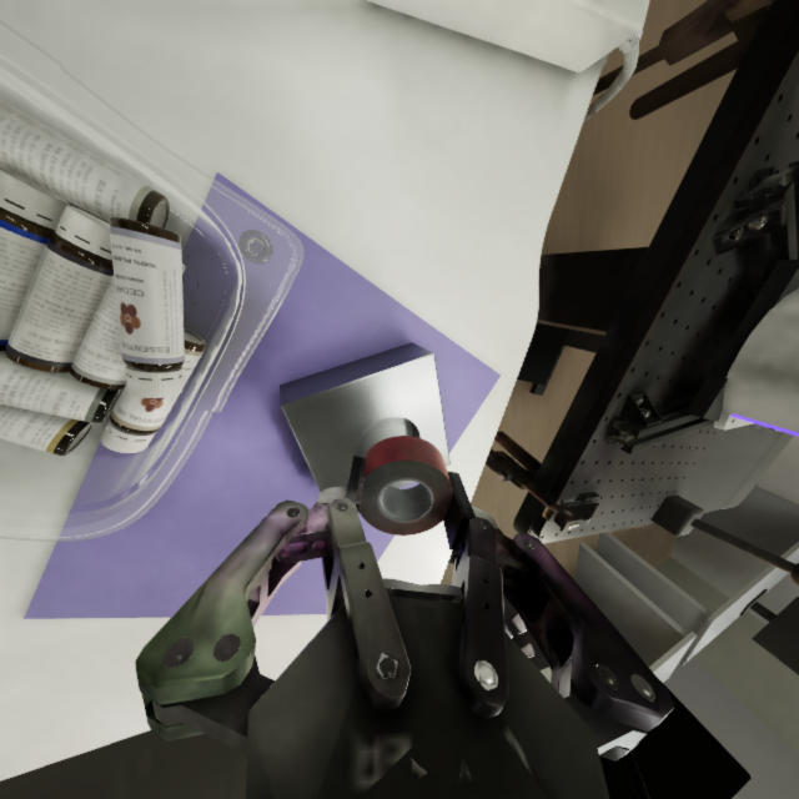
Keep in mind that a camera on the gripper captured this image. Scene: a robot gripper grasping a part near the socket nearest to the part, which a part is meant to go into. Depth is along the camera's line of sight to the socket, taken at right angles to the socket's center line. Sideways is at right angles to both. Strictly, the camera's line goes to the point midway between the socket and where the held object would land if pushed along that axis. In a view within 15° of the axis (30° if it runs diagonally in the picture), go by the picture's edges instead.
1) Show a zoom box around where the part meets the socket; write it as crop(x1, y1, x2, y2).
crop(290, 390, 470, 570)
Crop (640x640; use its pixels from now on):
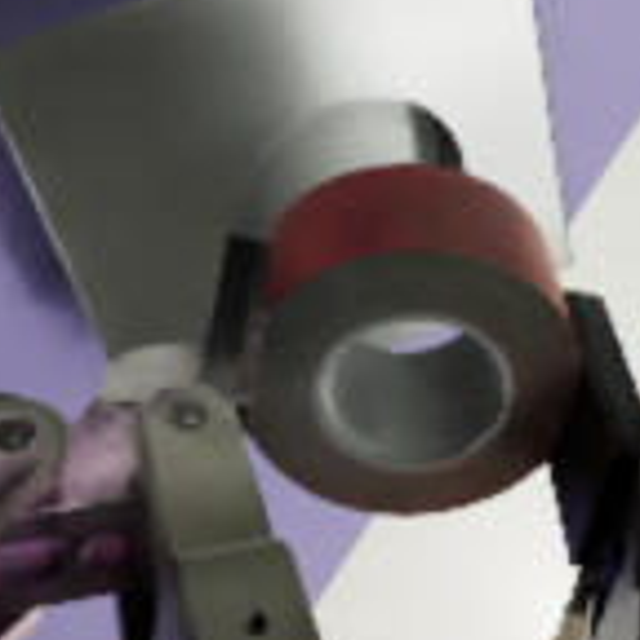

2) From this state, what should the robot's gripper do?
Swing the part's rear end 18 degrees to the right and 9 degrees further from the camera, pivoting on its leading end. Move the part 0.12 cm to the right and 1.28 cm further from the camera. Then slide it straight in.

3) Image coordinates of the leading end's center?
(403, 290)

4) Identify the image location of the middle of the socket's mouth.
(354, 205)

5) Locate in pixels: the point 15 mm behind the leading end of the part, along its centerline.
(408, 350)

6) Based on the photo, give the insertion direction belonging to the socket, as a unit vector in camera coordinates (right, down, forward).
[-0.38, -0.37, 0.85]

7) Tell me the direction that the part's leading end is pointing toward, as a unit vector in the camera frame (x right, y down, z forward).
[-0.04, -0.40, 0.92]

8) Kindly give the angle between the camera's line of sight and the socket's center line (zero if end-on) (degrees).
38 degrees

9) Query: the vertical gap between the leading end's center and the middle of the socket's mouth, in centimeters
4.30 cm

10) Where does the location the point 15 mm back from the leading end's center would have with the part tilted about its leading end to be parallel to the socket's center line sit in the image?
(440, 346)

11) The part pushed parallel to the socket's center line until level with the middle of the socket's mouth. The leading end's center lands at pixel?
(323, 168)
